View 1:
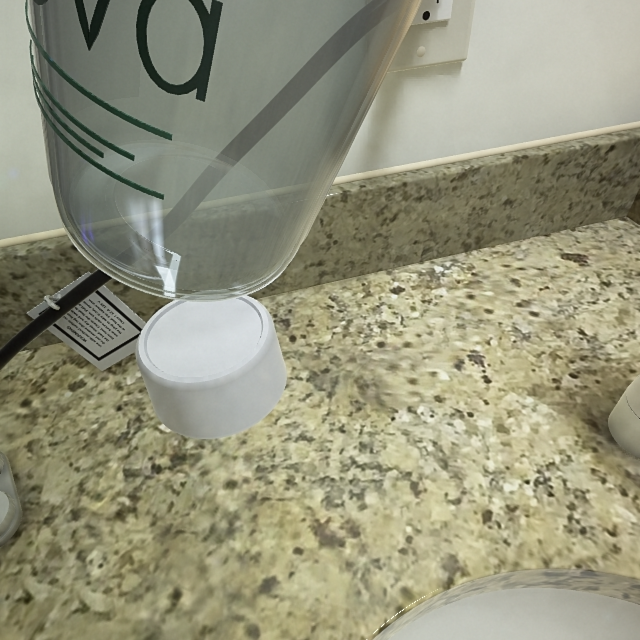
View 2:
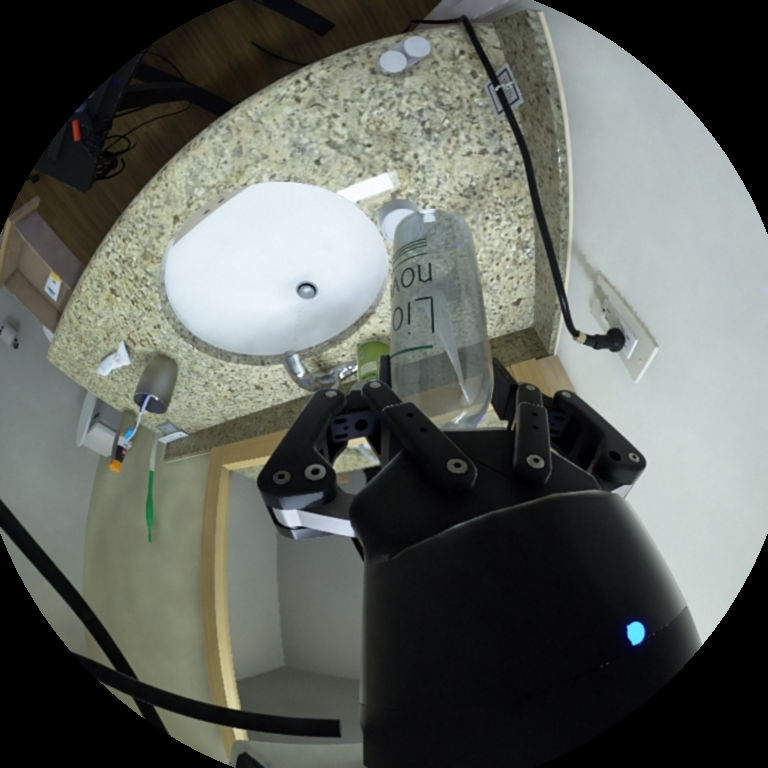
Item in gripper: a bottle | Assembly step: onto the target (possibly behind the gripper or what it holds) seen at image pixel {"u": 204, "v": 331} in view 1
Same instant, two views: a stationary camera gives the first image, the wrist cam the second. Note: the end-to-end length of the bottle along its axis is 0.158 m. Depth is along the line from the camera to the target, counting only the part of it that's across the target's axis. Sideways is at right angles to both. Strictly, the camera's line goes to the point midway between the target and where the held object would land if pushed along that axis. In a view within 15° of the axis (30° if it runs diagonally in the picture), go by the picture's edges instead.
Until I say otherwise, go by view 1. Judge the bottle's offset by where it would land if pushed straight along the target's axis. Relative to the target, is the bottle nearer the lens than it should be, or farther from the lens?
Farther

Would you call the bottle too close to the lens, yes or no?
No

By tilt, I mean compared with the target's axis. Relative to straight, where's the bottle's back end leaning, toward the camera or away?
It's leaning toward the camera.

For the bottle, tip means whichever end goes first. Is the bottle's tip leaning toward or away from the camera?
It's leaning away from the camera.

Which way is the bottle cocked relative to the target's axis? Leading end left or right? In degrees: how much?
left, 19 deg

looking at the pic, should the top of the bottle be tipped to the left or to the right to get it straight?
left

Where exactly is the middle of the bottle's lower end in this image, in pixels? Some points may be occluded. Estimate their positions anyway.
(186, 214)

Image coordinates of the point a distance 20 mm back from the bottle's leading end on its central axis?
(199, 145)

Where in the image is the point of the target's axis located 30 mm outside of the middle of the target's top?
(171, 226)

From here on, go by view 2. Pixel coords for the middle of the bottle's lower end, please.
(432, 233)

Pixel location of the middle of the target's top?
(402, 227)

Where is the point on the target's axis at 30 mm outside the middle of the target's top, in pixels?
(409, 244)

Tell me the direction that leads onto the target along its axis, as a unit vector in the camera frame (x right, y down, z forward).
[-0.10, -0.81, 0.57]

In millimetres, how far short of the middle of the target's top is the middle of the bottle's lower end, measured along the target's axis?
21.5 mm

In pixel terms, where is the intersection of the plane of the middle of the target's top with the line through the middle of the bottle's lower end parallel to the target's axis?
(426, 222)

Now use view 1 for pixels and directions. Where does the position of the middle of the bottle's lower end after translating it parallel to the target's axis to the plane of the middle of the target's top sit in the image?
(205, 283)
